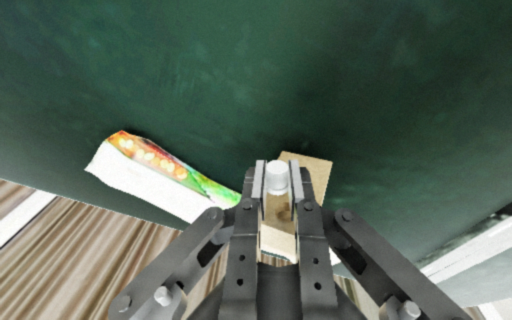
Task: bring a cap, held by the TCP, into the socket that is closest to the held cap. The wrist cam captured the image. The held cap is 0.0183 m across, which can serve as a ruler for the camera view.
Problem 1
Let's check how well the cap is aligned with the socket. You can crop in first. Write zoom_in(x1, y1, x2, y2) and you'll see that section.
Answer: zoom_in(220, 150, 320, 250)
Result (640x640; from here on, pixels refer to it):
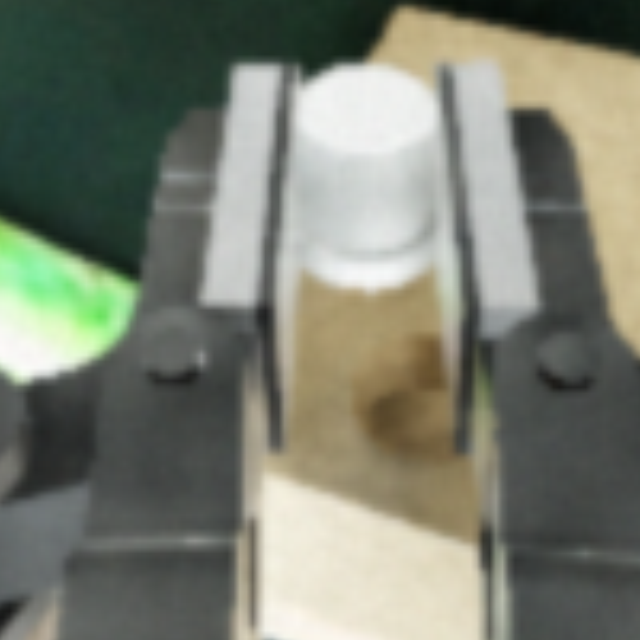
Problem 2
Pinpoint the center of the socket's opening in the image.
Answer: (429, 395)
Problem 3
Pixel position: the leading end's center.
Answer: (363, 231)
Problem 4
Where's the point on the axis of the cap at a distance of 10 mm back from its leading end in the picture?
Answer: (364, 167)
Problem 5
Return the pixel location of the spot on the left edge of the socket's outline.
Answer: (349, 389)
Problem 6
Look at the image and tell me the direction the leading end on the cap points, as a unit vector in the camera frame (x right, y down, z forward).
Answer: [0.05, 0.79, 0.62]
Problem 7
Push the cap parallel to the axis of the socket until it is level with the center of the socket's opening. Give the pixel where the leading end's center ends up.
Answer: (361, 376)
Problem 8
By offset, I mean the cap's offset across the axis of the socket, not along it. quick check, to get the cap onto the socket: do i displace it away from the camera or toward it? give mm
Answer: toward the camera, 2 mm
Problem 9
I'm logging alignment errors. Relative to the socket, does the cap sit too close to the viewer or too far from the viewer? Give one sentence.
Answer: It sits too far from the viewer.
